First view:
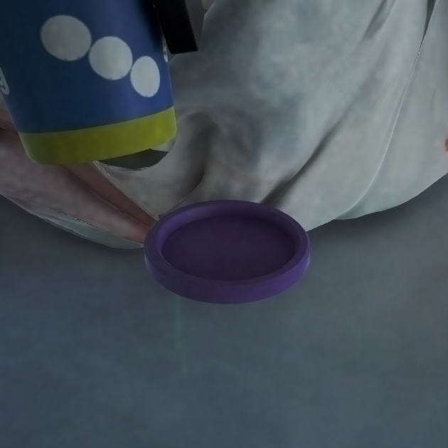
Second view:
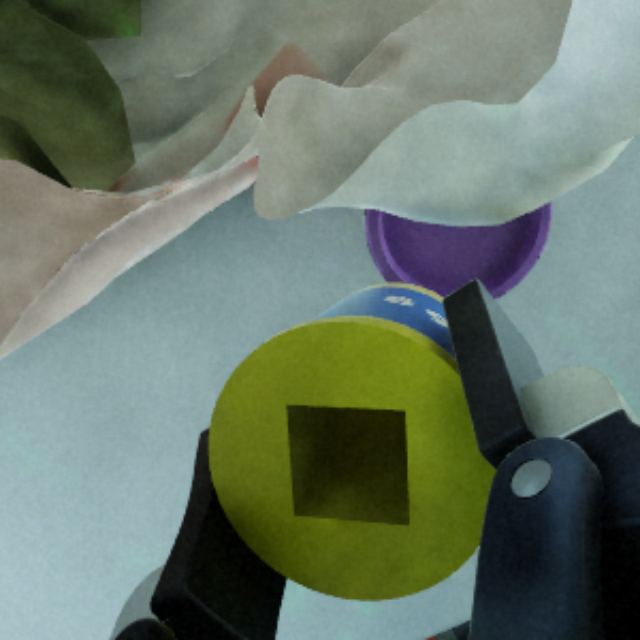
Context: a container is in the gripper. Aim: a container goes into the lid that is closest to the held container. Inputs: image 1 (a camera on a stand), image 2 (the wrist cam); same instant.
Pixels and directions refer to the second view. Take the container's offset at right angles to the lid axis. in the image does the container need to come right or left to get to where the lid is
right

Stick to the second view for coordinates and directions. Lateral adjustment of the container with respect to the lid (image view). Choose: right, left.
Right

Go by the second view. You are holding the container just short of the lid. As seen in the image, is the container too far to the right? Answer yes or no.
No

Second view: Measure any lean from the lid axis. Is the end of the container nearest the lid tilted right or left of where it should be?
right

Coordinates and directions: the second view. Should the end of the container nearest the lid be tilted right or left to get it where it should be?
left

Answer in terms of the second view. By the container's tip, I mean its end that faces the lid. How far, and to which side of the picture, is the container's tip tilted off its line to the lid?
17.3° to the right

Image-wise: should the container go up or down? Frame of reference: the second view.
Up

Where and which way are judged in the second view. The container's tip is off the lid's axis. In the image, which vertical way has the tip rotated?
Down

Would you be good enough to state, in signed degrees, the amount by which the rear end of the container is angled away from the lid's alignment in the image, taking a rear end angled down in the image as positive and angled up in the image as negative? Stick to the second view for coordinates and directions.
-2.6°
